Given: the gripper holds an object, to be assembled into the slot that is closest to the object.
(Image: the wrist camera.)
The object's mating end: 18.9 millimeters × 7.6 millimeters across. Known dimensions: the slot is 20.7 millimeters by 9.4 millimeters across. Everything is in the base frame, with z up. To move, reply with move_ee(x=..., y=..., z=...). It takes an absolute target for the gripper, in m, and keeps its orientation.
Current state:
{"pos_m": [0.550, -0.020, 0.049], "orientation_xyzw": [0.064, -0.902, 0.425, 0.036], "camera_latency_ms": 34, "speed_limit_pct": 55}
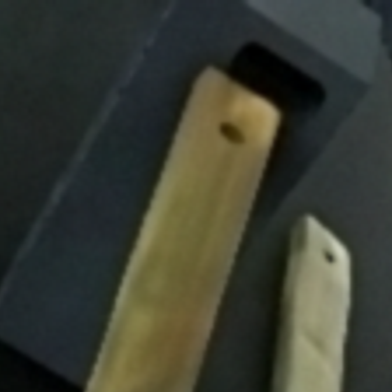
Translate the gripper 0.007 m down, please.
move_ee(x=0.550, y=-0.020, z=0.042)
